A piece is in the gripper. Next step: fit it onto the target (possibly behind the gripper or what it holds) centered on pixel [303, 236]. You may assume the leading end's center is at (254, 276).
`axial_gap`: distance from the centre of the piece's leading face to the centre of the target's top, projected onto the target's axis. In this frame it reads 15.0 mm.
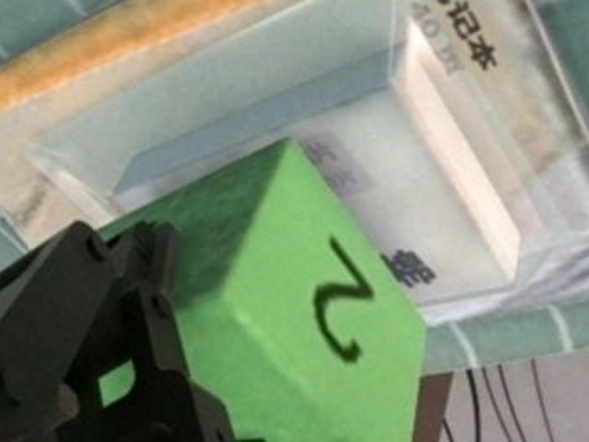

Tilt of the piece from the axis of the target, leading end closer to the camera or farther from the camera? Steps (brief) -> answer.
Leading end at (254, 276)
30 mm back along its center line: (227, 347)
If it were straight, that would be at (219, 362)
The difference has a component of 14.4 px closer to the camera
At about 1.93 px/mm, that's 14.4 / 1.93 = 7.5 mm
Its rear end leans asin(7.5 / 30) = 14° that way, so its leading end points farther from the camera
So: Farther
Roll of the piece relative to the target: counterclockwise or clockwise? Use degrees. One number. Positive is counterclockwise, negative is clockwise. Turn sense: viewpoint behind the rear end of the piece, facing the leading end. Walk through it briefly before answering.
Across its leading end, its midline runs from (186, 182) to (316, 359)
Matched to the target, that would run from (184, 183) to (317, 358)
So it's rolled about 1° clockwise
So: -1
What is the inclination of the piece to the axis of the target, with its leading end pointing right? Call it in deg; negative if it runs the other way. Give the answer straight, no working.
-1
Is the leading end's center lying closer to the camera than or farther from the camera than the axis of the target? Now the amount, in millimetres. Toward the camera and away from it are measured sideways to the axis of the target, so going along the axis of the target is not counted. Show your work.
Leading end at (254, 276), target at (303, 236)
Gap along the axis ≈ 15.0 mm
Pushed straight on, it lands at (270, 237)
Its miss has a component of 13.3 px farther from the camera
Scale that way ≈ 2.18 px/mm
Offset = 13.3 / 2.18 = 6.1 mm
So: 6.1 mm farther
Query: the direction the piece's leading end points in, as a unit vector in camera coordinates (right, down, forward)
[0.20, -0.61, 0.77]
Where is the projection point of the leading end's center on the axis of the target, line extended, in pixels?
(288, 275)
